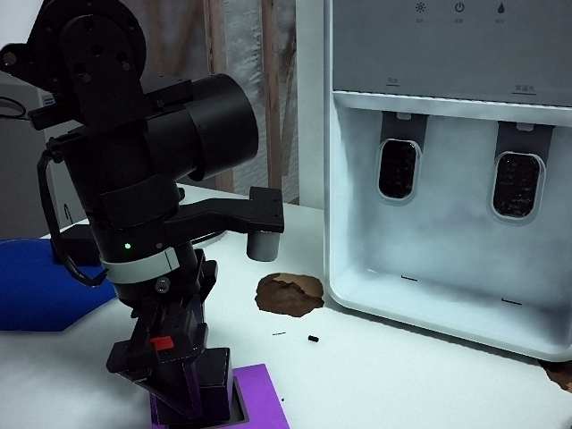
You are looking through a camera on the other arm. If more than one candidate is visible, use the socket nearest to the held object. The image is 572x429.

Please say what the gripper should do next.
Roll the held object 12° counterclockwise, as seen from its back end. Shift the held object 4 mm right and 1 mm to the near side. Then guide it straight in.
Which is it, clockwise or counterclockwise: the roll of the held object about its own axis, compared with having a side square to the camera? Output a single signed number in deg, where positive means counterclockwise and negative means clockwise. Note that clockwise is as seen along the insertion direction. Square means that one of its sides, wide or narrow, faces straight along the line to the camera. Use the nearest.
-10
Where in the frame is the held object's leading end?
[197, 401]
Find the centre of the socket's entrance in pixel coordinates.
[203, 404]
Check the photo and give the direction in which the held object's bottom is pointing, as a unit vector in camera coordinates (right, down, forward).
[0.05, 0.93, 0.36]
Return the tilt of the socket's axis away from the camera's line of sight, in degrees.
52°
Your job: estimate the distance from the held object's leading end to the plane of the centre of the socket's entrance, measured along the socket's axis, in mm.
2 mm
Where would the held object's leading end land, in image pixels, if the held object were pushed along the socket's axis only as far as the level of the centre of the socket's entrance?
[198, 404]
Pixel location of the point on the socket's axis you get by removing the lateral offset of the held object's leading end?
[203, 401]
